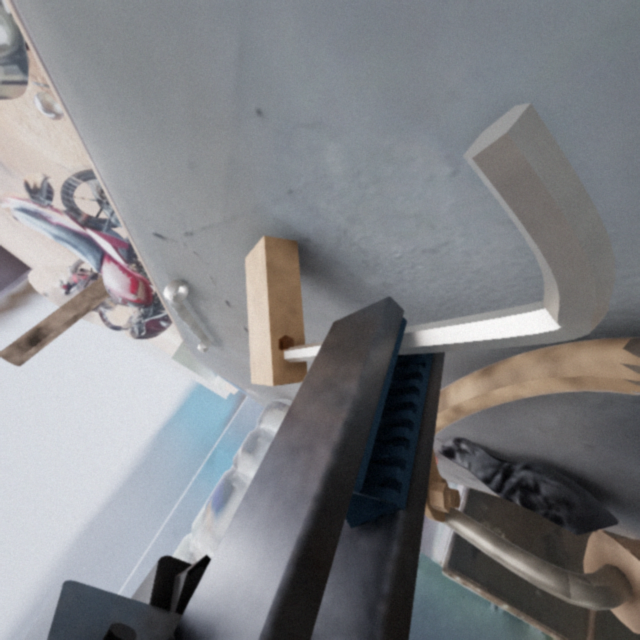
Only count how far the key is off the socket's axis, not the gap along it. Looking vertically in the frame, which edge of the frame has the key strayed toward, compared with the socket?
The bottom edge

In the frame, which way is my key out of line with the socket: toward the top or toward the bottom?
bottom

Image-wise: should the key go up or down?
Up
